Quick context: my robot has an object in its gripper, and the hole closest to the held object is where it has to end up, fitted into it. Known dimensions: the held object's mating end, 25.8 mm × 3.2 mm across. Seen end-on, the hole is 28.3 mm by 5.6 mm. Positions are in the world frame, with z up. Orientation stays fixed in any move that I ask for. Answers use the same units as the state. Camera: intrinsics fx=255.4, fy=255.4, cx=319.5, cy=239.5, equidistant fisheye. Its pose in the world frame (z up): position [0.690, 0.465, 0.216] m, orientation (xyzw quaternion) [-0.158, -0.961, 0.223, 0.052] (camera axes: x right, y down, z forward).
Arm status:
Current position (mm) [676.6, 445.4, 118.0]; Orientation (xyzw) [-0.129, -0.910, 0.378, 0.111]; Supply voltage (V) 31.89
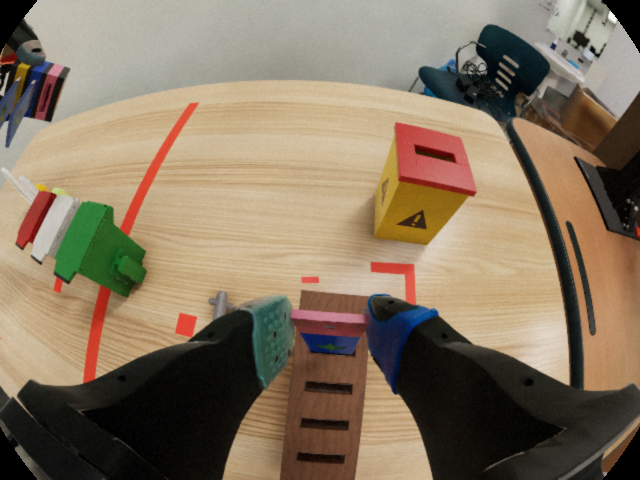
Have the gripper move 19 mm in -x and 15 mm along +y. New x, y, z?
[657.6, 460.4, 118.0]

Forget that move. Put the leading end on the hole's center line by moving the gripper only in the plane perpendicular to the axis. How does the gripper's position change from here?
[-0.4, -0.1, 0.0]
